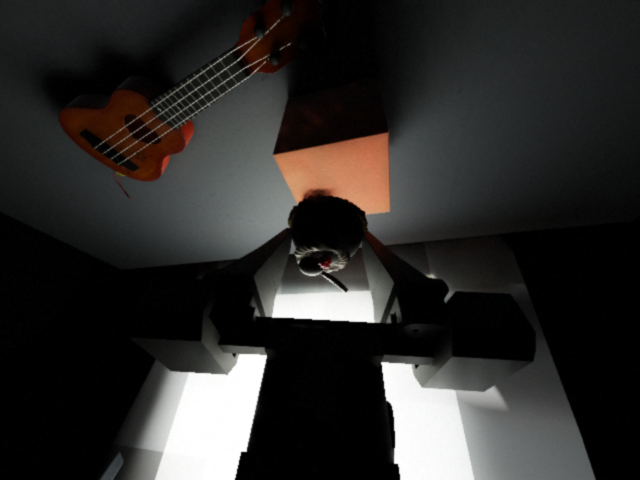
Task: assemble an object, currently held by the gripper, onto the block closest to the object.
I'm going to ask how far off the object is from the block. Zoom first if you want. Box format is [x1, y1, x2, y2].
[100, 60, 470, 430]
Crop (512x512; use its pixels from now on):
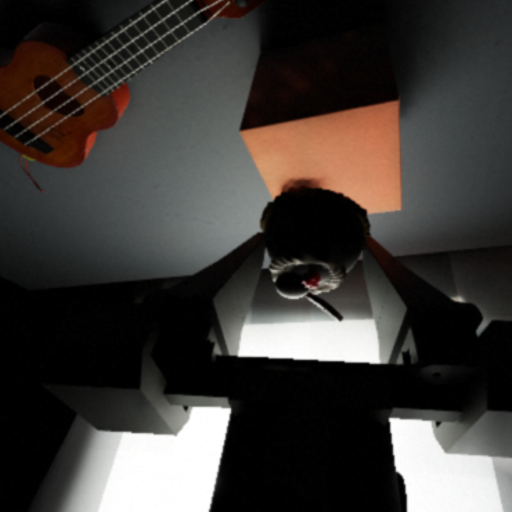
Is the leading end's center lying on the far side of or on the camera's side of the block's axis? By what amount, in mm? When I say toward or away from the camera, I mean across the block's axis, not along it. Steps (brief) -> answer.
Leading end at (315, 224), block at (329, 175)
Gap along the axis ≈ 58.6 mm
Pushed straight on, it lands at (319, 158)
Its miss has a component of 16.4 px towards the camera
Scale that way ≈ 1.06 px/mm
Offset = 16.4 / 1.06 = 15.5 mm
=> Camera's side, 15.5 mm
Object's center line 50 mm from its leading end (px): (310, 301)
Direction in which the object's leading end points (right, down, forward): [0.08, -0.83, 0.56]
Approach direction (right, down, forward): [0.06, -0.83, 0.55]
